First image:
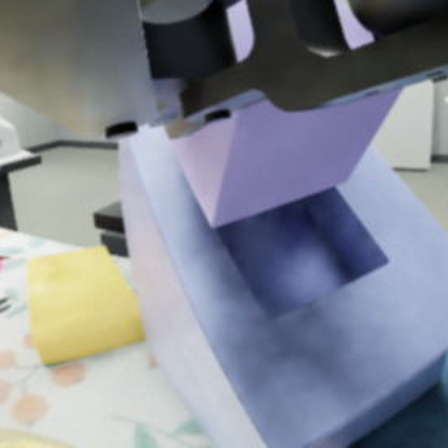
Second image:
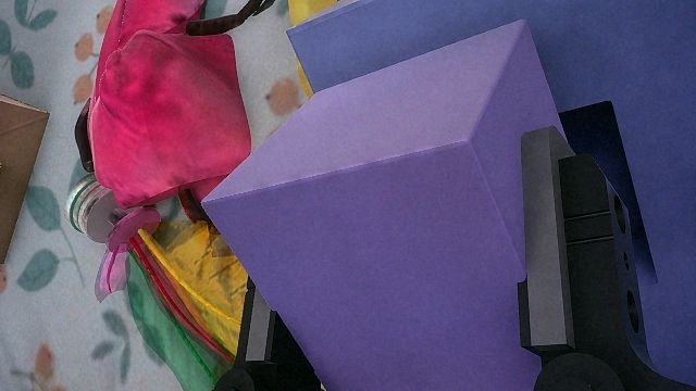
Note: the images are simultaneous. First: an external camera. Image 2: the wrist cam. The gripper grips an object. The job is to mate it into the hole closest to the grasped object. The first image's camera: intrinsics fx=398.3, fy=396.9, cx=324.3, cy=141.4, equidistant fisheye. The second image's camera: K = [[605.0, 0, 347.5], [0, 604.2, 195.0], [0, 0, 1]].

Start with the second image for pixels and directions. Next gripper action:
Swing the object's back end 6 deg closer to the camera, pivoting on its leading end. Shift the object 22 mm right and 18 mm farther from the camera. Then push it straight in.
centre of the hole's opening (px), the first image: (295, 227)
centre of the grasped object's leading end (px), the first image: (249, 145)
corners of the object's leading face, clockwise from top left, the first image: (154, 106), (279, 86), (349, 183), (208, 230)
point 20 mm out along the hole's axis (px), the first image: (314, 190)
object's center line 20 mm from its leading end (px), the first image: (263, 102)
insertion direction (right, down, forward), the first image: [-0.35, 0.72, 0.59]
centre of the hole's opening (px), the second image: (527, 218)
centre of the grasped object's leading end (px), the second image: (453, 157)
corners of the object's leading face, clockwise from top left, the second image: (315, 91), (525, 16), (600, 227), (401, 257)
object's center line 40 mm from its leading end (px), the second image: (398, 263)
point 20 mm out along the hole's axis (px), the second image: (518, 260)
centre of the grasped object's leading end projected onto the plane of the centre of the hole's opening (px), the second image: (465, 133)
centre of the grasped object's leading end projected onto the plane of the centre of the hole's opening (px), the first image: (240, 174)
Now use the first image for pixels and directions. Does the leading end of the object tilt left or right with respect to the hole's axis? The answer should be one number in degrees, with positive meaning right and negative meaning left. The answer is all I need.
0
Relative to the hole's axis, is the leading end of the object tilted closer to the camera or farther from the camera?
farther
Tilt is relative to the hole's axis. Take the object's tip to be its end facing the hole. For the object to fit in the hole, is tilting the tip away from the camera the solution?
No
